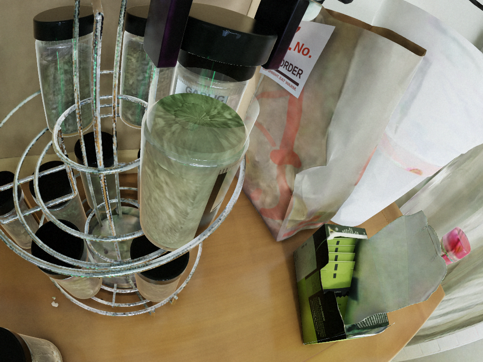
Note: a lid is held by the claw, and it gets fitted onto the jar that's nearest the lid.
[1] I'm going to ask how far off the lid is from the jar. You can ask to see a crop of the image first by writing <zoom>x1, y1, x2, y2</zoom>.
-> <zoom>60, 0, 280, 220</zoom>
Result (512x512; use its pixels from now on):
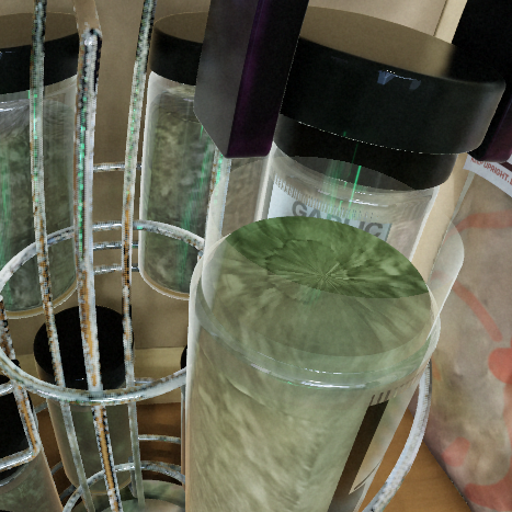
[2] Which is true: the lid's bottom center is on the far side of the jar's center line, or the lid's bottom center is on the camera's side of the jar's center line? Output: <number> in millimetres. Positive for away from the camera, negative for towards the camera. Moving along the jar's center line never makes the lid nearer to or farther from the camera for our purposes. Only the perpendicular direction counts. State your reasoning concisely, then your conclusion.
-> Bottom at (364, 99), jar at (323, 276)
Gap along the axis ≈ 22.3 mm
Pushed straight on, it lands at (333, 200)
Its miss has a component of 75.0 px away from the camera
Scale that way ≈ 2.85 px/mm
Offset = 75.0 / 2.85 = 26.3 mm
Answer: 26.3
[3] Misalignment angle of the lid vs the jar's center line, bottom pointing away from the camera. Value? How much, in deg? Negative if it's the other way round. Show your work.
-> Bottom at (364, 99)
10 mm back along its center line: (381, 49)
If it were straight, that would be at (380, 49)
The difference has a component of 0.2 px away from the camera
At about 1.17 px/mm, that's 0.2 / 1.17 = 0.2 mm
Its back end leans asin(0.2 / 10) = 1° that way, so its bottom points towards the camera
Answer: -1
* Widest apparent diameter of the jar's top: 224 px
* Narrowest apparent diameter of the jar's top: 133 px
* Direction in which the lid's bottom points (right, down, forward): [-0.33, 0.63, 0.70]
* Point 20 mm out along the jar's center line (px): (355, 168)
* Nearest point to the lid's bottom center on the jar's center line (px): (359, 155)
